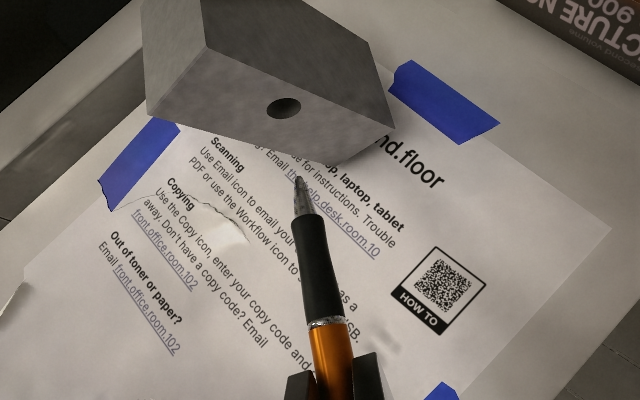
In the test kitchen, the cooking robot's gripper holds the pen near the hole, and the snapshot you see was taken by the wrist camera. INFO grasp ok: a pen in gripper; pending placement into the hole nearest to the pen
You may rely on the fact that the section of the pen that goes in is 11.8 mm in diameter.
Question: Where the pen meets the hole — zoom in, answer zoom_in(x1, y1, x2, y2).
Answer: zoom_in(150, 70, 480, 400)
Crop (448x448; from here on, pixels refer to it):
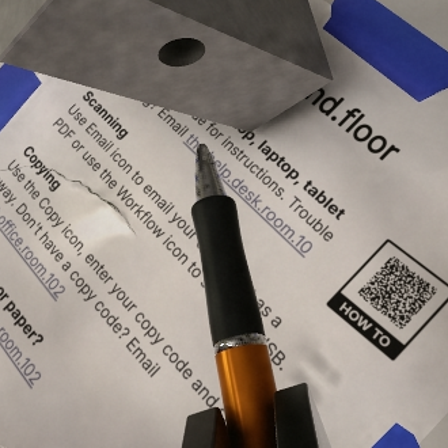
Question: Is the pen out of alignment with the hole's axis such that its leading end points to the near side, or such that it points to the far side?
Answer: Far side
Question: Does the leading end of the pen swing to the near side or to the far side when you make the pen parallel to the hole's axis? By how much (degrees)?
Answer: Near side, 6°
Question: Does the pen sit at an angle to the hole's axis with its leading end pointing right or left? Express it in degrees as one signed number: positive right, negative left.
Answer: 1
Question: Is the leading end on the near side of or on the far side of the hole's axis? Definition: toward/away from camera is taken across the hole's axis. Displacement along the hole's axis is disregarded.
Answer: Near side
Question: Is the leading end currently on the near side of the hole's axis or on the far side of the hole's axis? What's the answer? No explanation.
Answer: Near side
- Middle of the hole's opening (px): (181, 52)
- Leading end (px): (201, 145)
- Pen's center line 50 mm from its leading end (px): (236, 327)
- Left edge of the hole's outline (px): (158, 57)
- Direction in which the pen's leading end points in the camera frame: [-0.19, -0.86, 0.47]
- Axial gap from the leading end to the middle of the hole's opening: 33 mm
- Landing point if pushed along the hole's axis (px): (180, 45)
